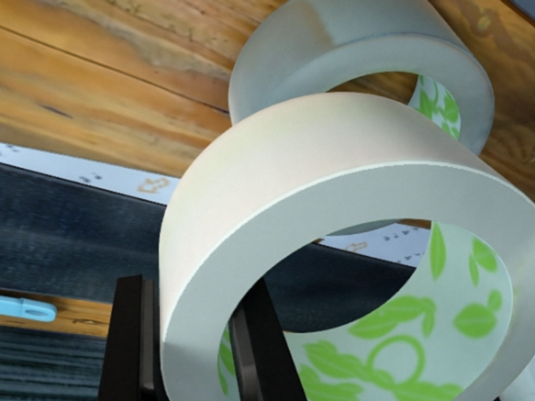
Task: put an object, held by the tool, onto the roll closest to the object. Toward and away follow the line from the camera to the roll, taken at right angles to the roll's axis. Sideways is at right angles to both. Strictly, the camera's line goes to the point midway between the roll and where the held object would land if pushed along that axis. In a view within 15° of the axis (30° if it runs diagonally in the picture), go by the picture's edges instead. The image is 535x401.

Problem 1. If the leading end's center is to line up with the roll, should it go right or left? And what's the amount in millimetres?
Right, 28 mm
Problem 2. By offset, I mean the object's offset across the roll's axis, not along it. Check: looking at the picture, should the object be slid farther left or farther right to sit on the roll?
Farther right
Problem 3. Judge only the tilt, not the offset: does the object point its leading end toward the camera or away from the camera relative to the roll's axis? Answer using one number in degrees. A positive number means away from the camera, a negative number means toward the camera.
15
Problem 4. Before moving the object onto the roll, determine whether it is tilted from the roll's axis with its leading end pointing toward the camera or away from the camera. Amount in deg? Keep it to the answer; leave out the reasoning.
Away, 15°
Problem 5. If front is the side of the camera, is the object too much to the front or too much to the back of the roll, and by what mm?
Too much to the front, 18 mm.
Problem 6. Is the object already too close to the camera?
Yes
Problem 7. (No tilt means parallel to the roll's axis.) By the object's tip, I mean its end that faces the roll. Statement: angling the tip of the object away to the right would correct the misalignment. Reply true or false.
true
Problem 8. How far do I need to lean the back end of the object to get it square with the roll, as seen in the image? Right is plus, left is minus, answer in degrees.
-7°
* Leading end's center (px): (320, 247)
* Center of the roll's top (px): (368, 154)
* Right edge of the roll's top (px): (496, 103)
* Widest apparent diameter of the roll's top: 267 px
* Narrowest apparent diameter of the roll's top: 182 px
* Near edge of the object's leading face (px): (253, 112)
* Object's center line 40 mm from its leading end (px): (360, 332)
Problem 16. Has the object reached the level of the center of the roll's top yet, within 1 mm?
No
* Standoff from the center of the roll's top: 49 mm
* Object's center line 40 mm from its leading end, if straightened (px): (354, 358)
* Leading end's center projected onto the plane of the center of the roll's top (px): (291, 151)
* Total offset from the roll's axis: 33 mm
